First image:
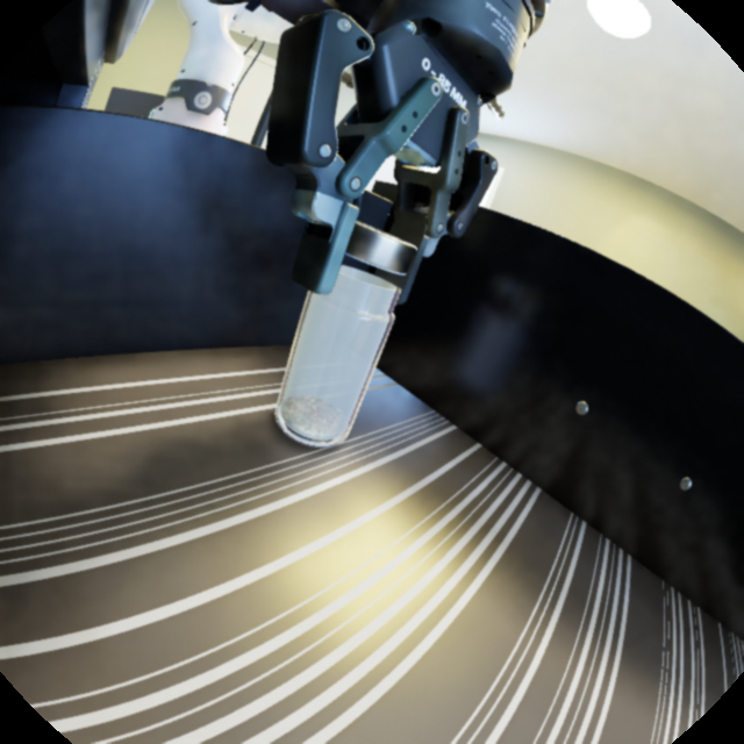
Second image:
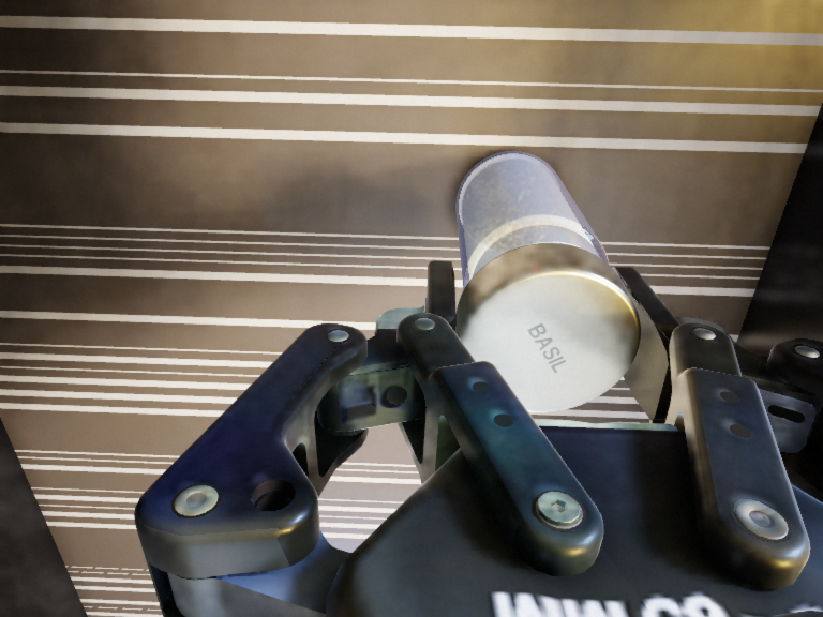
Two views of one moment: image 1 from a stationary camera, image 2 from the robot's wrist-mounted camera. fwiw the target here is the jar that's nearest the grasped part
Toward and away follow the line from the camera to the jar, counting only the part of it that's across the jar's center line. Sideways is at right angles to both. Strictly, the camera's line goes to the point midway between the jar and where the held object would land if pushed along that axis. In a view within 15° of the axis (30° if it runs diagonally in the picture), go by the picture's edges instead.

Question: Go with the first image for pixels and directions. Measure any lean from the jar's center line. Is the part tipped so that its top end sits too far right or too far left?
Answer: right
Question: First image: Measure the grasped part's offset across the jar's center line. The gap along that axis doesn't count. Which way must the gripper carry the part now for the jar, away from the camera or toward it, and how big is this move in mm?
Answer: Away from the camera, 0.7 mm.
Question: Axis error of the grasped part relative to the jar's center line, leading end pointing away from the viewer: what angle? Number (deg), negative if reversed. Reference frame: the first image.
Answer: 2
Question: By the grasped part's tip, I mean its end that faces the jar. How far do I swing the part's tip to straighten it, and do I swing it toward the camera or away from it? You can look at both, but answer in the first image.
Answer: 2°, toward the camera
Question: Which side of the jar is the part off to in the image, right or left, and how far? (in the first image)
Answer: Left, 3.4 mm
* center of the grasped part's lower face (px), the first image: (361, 255)
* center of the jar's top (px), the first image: (353, 298)
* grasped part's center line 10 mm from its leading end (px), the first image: (370, 235)
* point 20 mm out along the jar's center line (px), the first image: (367, 260)
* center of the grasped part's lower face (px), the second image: (539, 316)
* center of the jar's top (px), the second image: (536, 286)
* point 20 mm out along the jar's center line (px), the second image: (548, 321)
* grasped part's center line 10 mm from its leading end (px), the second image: (546, 339)
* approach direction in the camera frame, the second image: [0.03, -0.50, 0.87]
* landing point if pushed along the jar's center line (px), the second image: (528, 280)
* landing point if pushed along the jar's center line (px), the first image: (347, 296)
